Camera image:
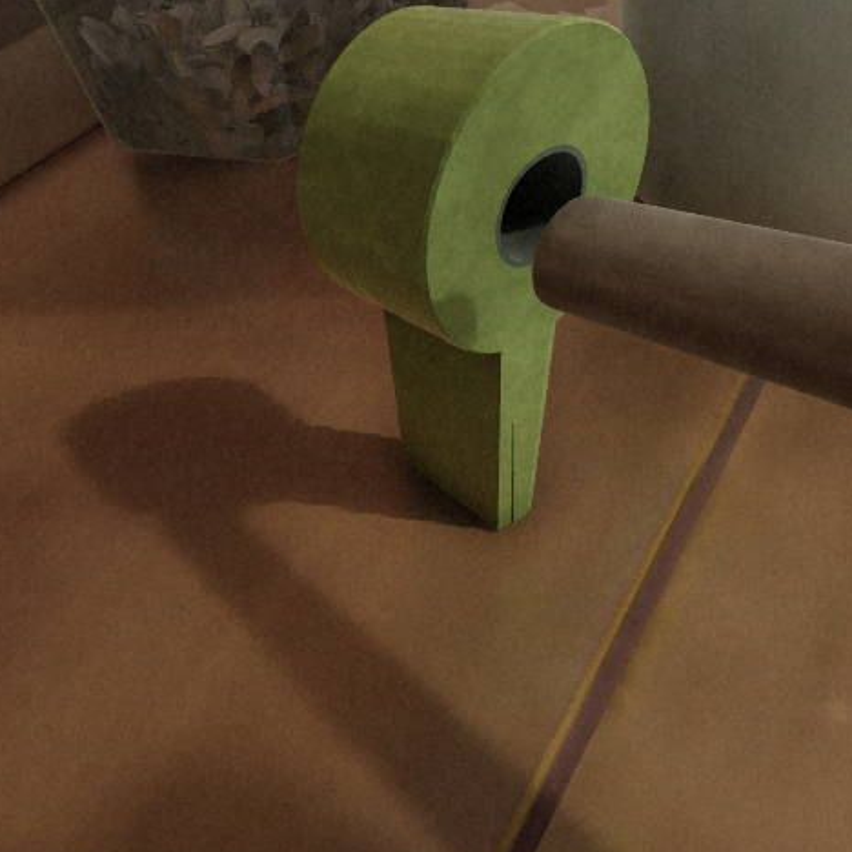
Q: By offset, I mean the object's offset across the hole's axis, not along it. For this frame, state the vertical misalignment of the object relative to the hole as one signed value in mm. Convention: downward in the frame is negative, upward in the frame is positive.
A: -3.5 mm
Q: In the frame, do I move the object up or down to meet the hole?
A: up
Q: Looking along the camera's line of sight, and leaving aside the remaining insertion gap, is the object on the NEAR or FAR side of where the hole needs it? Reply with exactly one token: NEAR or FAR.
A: NEAR
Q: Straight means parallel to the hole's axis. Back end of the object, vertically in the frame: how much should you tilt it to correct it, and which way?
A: 3.3°, down
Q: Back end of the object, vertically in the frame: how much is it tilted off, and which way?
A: 3.3°, up
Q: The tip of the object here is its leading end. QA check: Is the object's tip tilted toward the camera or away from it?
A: The tip is tilted 2.5° toward the camera.
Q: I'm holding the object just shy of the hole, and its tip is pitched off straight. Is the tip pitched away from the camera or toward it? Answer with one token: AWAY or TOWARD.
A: TOWARD
